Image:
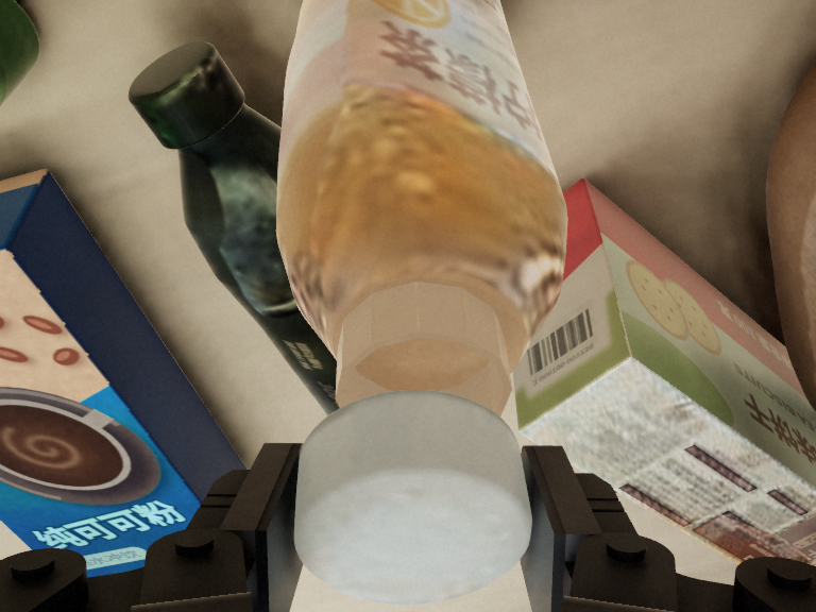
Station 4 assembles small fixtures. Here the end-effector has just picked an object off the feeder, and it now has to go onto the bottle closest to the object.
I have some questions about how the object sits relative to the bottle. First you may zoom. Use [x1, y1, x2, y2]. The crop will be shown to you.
[300, 260, 620, 580]
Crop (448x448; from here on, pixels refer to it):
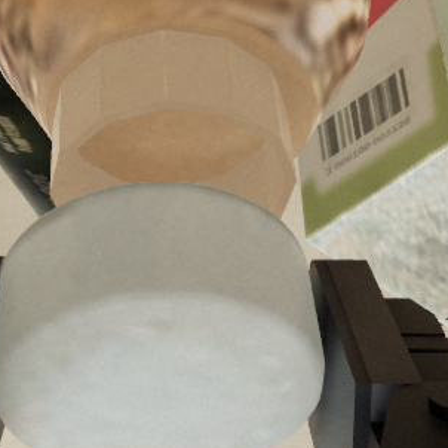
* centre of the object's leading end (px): [152, 283]

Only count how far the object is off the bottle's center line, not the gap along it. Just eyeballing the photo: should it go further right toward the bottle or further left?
It should go further right.

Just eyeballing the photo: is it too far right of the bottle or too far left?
It's too far left.
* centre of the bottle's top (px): [173, 189]
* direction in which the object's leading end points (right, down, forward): [-0.05, -0.66, 0.75]
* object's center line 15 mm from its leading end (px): [158, 386]

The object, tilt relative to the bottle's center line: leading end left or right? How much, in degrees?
left, 2 deg

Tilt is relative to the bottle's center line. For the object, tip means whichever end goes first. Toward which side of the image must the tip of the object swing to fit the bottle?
Right

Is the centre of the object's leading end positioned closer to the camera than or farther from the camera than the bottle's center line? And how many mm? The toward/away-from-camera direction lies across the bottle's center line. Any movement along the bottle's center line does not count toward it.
0 mm

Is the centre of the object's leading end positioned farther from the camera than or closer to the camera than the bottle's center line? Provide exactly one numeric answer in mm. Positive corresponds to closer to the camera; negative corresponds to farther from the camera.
0

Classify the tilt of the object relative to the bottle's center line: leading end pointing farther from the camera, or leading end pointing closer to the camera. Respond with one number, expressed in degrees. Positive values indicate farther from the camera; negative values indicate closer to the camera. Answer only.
1
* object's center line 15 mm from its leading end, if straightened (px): [155, 387]
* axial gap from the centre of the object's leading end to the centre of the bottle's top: 15 mm
